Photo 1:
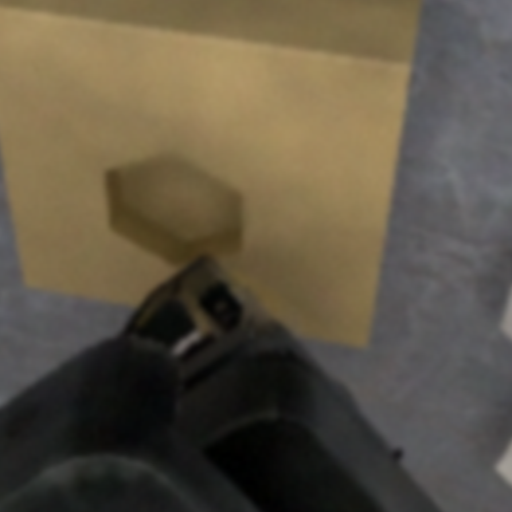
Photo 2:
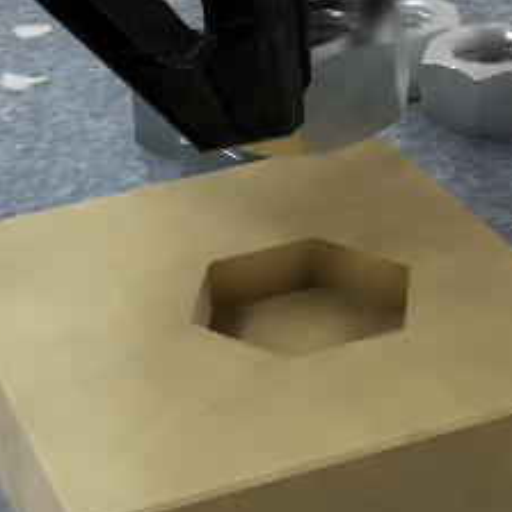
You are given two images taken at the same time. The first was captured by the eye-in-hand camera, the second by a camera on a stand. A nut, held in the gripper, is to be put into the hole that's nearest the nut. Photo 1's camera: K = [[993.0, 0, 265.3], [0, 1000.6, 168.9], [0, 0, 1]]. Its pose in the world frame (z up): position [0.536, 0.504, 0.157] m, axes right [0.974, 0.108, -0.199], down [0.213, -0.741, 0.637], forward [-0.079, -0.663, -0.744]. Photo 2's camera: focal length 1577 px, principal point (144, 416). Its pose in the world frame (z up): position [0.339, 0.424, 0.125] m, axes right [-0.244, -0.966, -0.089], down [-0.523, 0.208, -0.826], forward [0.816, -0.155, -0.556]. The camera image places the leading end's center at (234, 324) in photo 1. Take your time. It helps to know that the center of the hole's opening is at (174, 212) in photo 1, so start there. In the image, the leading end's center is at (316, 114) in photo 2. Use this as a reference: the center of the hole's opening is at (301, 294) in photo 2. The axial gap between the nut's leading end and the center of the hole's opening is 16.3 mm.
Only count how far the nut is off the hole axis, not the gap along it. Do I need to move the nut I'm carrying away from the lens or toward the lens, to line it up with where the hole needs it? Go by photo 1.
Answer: I need to move it toward the lens.
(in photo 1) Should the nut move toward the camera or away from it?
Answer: toward
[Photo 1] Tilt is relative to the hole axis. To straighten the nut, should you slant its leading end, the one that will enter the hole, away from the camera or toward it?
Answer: toward
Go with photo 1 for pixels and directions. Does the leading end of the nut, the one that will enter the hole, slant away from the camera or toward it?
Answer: away
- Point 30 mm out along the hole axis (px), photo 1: (126, 332)
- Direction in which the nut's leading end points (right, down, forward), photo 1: [0.18, -0.53, 0.83]
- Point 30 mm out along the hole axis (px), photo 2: (293, 69)
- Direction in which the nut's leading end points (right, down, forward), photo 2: [0.22, 0.79, 0.57]
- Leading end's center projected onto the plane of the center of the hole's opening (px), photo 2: (319, 227)
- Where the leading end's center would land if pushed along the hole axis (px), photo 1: (253, 260)
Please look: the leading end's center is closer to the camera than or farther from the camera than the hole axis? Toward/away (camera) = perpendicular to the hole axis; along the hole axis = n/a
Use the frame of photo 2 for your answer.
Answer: Farther
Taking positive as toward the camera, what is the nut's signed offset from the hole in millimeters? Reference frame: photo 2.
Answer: -18.1 mm
